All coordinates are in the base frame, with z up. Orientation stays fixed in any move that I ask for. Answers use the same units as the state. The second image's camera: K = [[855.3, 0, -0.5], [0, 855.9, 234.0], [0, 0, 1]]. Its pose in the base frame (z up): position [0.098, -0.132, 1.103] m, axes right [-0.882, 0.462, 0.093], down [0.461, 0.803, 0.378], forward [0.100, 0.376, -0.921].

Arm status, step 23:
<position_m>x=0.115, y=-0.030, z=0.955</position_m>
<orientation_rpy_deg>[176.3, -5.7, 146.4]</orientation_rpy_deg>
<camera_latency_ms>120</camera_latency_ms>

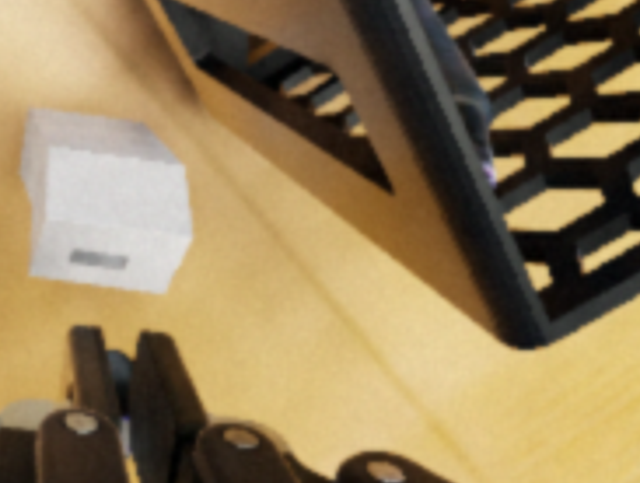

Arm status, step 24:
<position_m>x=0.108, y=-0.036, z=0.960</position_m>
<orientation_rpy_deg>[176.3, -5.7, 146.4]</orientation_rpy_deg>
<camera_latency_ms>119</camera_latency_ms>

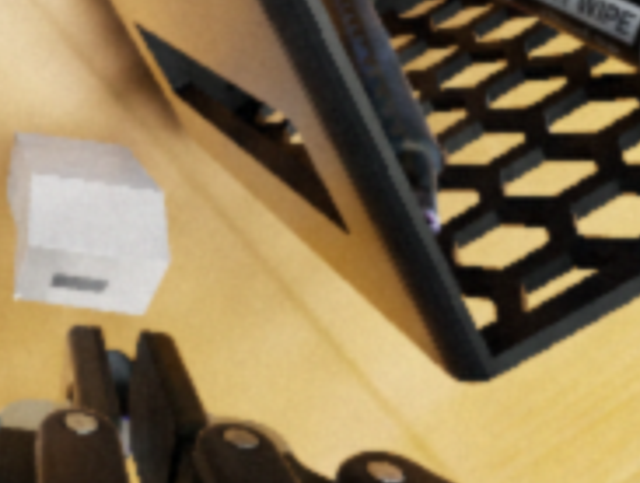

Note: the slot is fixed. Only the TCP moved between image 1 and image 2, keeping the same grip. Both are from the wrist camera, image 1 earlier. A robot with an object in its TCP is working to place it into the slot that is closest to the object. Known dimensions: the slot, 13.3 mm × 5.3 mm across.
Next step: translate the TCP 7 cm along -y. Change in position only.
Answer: x=0.000, y=-0.070, z=0.000
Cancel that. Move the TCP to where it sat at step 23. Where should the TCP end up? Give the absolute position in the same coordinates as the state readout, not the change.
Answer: x=0.115, y=-0.030, z=0.955
